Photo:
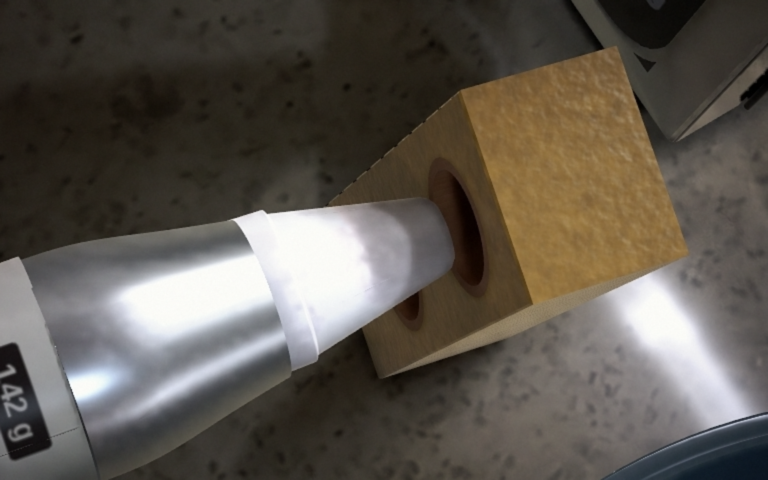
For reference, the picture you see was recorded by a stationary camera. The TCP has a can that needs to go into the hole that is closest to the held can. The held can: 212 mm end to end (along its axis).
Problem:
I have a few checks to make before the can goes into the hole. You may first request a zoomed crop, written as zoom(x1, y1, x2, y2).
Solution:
zoom(130, 0, 600, 470)
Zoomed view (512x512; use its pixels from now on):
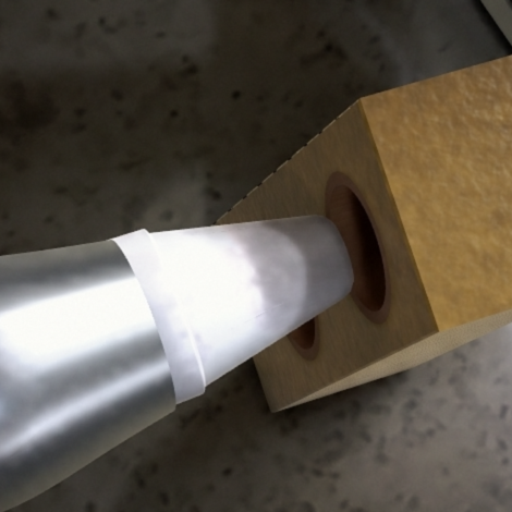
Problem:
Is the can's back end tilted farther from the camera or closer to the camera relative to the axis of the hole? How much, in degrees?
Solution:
Farther, 6 degrees
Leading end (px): (342, 251)
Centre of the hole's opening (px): (357, 248)
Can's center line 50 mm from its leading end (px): (118, 331)
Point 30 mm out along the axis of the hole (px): (225, 288)
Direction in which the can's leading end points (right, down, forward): [0.93, -0.33, 0.20]
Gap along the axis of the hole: 3.2 mm
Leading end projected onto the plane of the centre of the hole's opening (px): (356, 247)
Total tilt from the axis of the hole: 6 degrees
